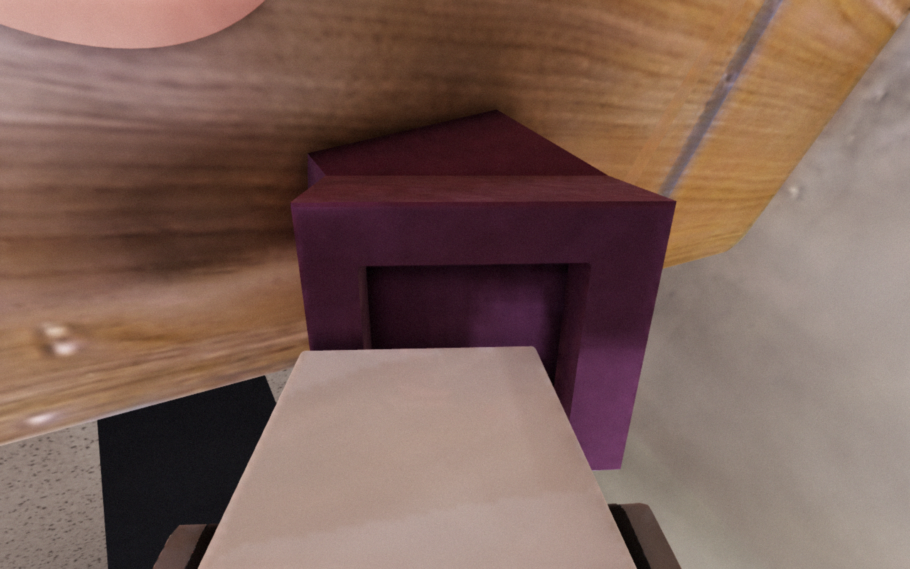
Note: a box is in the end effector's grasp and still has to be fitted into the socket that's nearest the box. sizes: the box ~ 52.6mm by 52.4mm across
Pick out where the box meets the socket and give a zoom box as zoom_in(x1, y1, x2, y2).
zoom_in(100, 29, 640, 569)
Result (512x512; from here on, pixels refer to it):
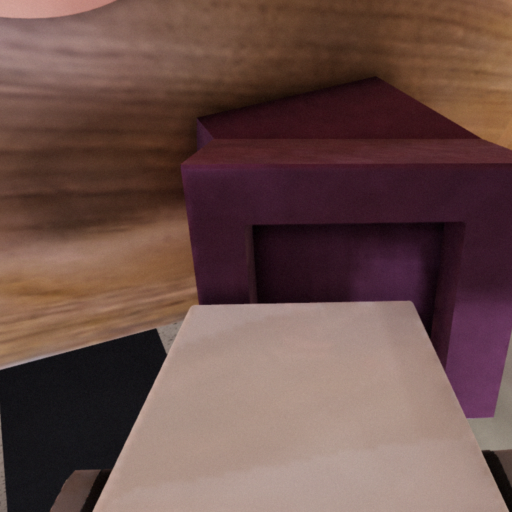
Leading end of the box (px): x=305, y=388
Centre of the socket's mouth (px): x=354, y=319
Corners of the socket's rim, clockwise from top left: x=243, y=224, x=466, y=221, x=441, y=394, x=257, y=402
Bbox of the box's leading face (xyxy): [190, 299, 413, 464]
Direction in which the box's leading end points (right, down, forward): [-0.07, -0.39, 0.92]
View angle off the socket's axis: 34°
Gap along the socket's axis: 1.04 cm
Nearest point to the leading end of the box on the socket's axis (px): x=358, y=342
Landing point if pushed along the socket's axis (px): x=304, y=362
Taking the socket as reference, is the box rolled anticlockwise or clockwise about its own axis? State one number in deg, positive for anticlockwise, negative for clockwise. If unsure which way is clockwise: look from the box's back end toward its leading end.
0
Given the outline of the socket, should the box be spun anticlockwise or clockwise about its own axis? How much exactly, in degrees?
0°
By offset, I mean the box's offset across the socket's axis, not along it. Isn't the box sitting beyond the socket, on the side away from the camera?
Yes
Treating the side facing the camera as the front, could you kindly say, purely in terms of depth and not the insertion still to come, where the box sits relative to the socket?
Behind it
